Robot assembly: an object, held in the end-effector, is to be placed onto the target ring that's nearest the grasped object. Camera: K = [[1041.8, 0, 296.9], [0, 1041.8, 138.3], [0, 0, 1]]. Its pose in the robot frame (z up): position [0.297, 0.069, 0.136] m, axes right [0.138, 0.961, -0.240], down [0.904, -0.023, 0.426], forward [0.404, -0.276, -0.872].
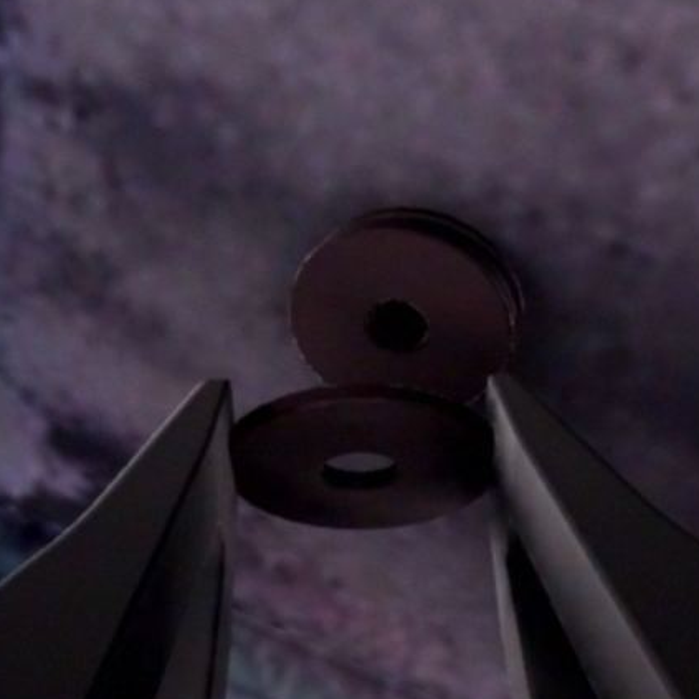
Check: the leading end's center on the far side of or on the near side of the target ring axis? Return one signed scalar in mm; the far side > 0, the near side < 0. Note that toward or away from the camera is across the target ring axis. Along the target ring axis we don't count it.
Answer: -2.4
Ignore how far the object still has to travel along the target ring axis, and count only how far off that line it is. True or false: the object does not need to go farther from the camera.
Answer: False
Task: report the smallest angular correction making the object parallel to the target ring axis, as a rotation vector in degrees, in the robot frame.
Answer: [10, -22, 0]
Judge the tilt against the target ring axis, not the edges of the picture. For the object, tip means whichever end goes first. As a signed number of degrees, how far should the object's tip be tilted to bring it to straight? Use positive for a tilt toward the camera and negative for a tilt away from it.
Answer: -18°
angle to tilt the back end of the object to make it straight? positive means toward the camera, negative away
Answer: +18°
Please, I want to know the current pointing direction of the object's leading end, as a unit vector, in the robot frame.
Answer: [-0.37, -0.16, -0.91]
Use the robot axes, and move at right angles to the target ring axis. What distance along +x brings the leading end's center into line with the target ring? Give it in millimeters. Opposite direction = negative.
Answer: 2.4
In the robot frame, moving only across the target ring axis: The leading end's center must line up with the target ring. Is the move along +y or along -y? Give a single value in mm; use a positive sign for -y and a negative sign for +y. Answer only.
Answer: 0.5
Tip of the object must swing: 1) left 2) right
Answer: 2
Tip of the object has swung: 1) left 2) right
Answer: 1
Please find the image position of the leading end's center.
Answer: (360, 453)
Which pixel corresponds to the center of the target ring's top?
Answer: (396, 327)
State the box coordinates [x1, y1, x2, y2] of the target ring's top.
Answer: [287, 230, 511, 417]
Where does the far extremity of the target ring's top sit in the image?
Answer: (373, 412)
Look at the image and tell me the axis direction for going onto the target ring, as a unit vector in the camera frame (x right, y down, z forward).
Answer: [0.24, -0.43, 0.87]
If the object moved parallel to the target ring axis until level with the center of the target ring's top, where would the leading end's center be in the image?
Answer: (398, 312)
